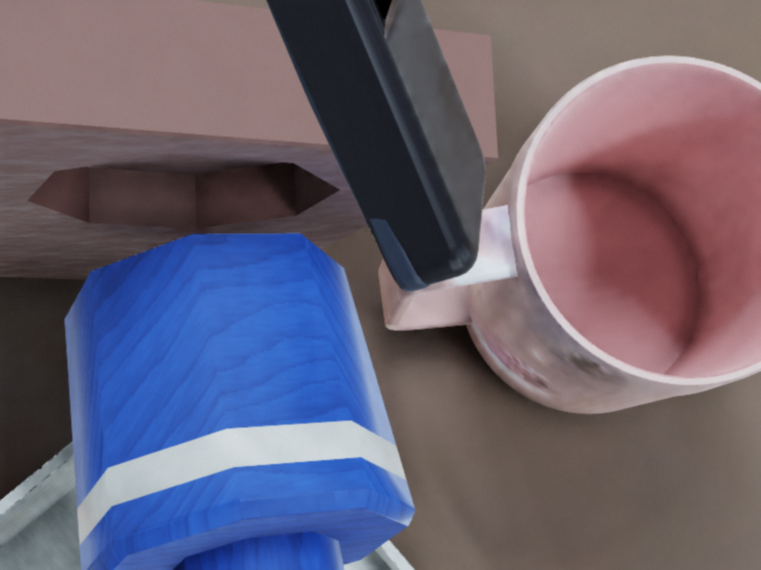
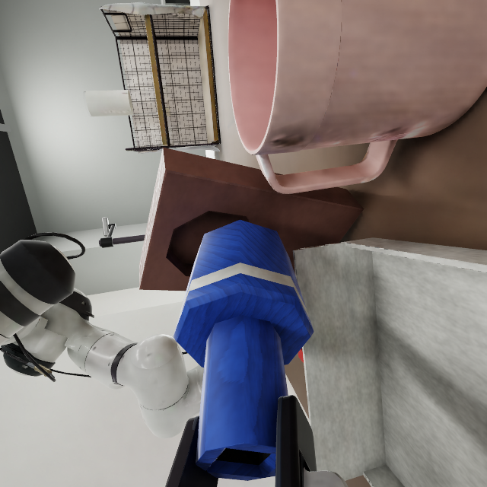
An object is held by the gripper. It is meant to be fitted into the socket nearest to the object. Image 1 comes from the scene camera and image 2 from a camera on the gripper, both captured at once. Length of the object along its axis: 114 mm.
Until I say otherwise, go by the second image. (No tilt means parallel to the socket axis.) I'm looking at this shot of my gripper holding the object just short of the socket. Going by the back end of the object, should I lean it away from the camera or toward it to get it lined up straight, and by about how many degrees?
Away from the camera, 10.5°
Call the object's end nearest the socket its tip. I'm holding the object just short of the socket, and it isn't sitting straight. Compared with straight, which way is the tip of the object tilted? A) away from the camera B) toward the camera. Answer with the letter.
A
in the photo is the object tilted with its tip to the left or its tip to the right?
right
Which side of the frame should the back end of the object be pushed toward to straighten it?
Right
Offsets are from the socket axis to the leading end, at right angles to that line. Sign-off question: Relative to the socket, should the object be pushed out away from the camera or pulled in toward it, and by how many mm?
Out away from the camera, 1 mm
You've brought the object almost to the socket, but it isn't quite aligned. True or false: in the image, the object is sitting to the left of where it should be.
False
